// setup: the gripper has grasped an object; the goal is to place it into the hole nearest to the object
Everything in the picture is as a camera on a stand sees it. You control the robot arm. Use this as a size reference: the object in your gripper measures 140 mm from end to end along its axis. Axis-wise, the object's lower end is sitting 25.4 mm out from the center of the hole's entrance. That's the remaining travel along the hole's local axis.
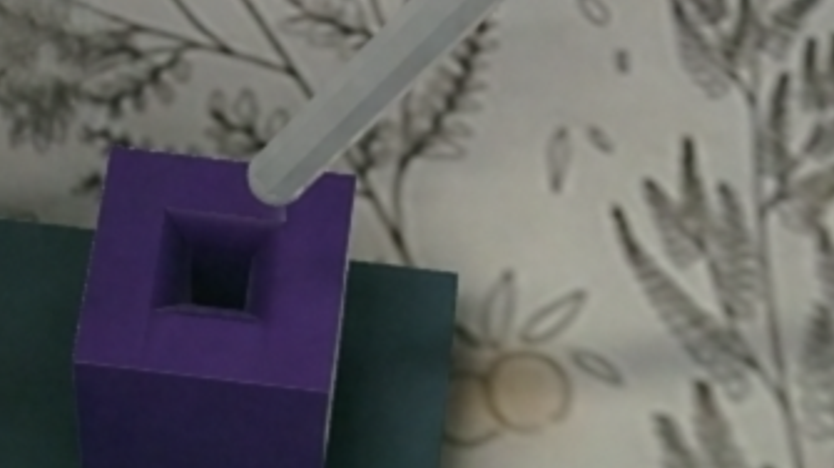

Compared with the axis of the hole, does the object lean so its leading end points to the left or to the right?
left

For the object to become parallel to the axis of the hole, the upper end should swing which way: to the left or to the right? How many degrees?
22 degrees left

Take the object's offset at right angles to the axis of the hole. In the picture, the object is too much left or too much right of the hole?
Too much right

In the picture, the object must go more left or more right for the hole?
More left

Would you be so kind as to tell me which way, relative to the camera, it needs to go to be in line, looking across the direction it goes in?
Away from the camera

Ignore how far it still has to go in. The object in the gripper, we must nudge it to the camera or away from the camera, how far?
Away from the camera, 6.0 mm.

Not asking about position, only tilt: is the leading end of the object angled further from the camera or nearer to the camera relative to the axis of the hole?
further
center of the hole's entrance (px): [217, 265]
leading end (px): [265, 187]
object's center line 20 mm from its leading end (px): [357, 97]
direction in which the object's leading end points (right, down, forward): [-0.43, 0.34, 0.84]
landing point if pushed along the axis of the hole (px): [259, 318]
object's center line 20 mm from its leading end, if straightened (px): [271, 66]
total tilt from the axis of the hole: 23 degrees
